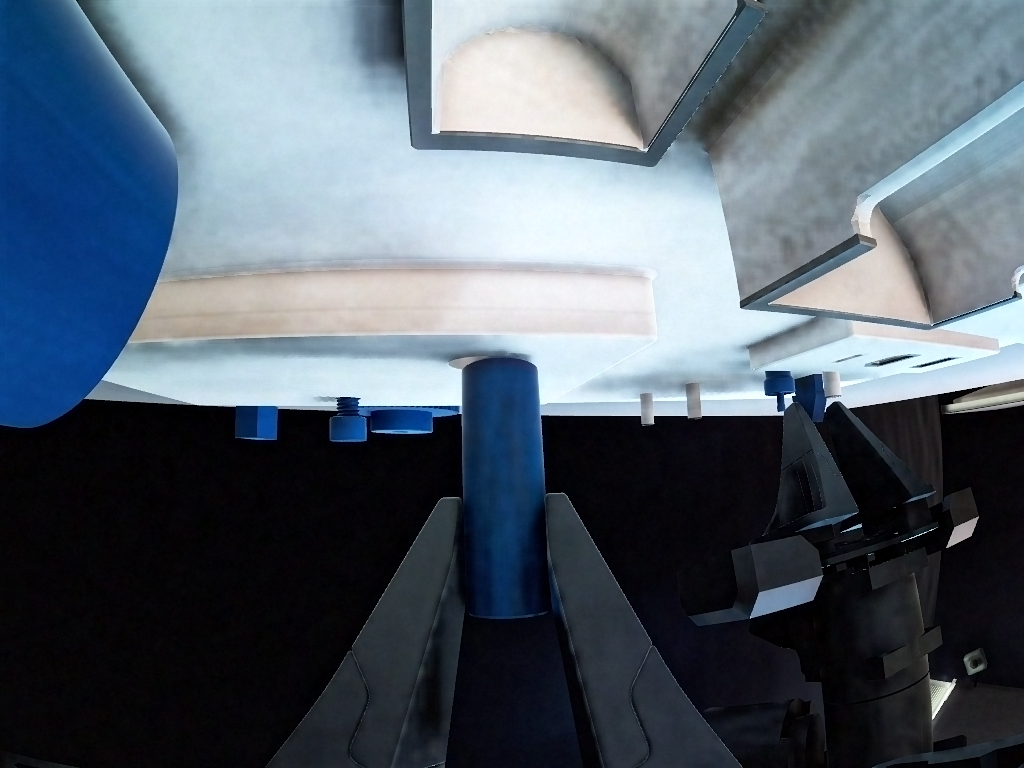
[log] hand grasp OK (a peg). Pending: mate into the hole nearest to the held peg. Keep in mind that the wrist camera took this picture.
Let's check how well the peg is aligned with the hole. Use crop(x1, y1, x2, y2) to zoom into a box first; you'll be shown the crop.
crop(270, 290, 650, 670)
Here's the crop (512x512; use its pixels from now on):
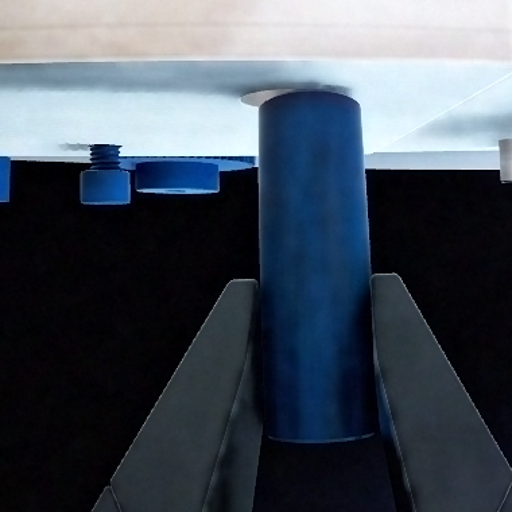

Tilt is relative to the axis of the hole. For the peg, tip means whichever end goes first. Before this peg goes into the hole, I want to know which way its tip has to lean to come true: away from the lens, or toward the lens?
Toward the lens

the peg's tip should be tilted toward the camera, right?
yes

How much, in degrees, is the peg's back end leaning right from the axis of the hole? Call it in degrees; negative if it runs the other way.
+0.3

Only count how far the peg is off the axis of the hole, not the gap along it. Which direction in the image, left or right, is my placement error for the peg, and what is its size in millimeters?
Right, 3 mm

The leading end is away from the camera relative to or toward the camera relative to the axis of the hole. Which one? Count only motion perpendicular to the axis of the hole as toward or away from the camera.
Toward

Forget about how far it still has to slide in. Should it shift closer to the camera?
No

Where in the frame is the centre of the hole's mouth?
[291, 100]

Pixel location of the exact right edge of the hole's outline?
[342, 99]

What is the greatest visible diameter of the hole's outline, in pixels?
101 px

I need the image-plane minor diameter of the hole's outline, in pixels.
20 px

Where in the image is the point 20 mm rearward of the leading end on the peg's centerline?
[313, 234]

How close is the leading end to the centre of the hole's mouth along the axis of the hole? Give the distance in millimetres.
2 mm

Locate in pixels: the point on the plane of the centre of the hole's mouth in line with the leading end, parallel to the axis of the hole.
[309, 93]

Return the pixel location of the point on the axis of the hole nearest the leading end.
[291, 114]
